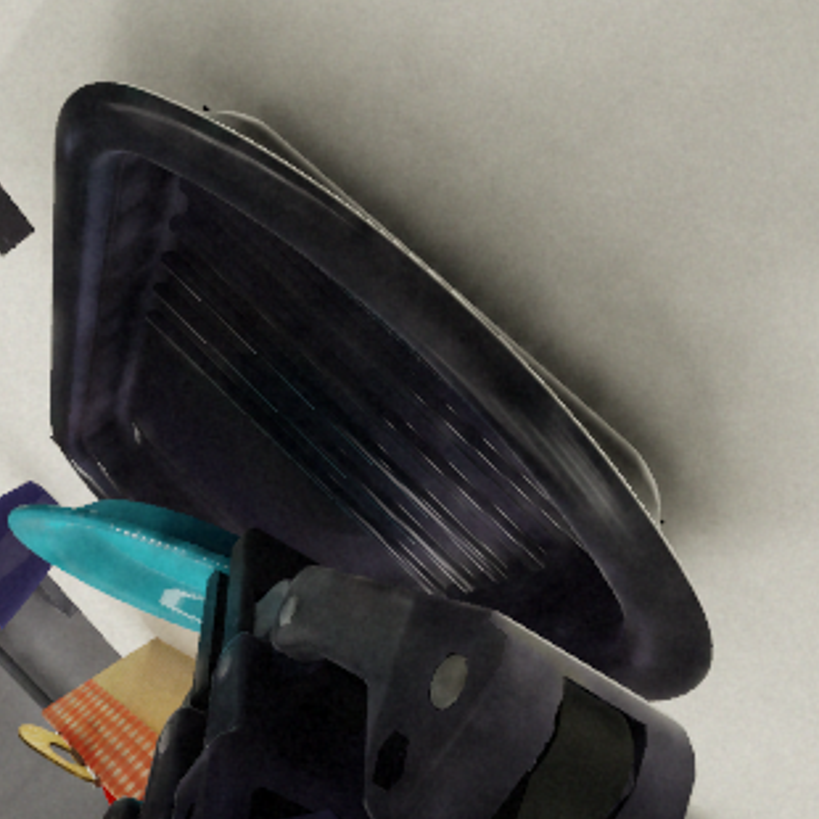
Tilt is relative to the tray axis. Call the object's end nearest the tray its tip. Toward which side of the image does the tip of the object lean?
Left
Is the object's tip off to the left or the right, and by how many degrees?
The left, 22°
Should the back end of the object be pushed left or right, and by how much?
Left, 22°
